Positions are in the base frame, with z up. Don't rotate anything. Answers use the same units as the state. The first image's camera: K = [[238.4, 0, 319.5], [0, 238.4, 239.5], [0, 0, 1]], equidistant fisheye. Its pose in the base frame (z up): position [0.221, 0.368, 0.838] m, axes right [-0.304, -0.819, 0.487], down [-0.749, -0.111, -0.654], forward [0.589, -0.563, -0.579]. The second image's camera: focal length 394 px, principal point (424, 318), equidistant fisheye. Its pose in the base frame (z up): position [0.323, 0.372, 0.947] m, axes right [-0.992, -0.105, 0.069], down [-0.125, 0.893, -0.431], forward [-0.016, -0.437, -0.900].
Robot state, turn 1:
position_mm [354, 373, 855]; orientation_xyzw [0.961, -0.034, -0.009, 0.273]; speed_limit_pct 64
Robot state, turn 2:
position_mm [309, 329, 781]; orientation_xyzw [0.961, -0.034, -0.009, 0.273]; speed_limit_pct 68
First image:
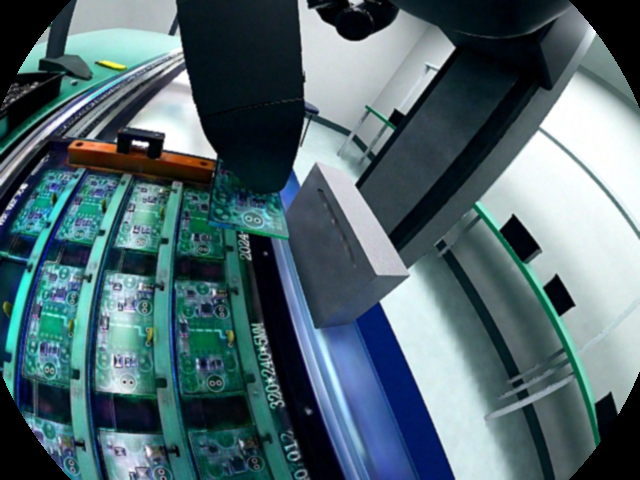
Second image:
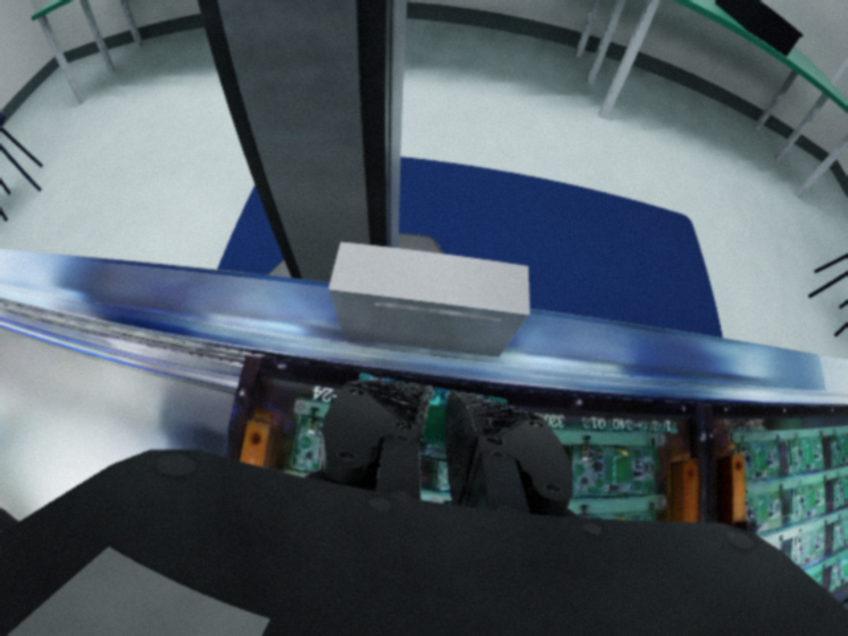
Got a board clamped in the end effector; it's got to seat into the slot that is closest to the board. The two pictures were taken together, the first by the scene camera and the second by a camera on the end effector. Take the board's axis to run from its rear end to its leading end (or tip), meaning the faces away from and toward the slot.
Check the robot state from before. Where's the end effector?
[309, 329, 781]

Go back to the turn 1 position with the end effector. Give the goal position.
[354, 373, 855]

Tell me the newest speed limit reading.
68%
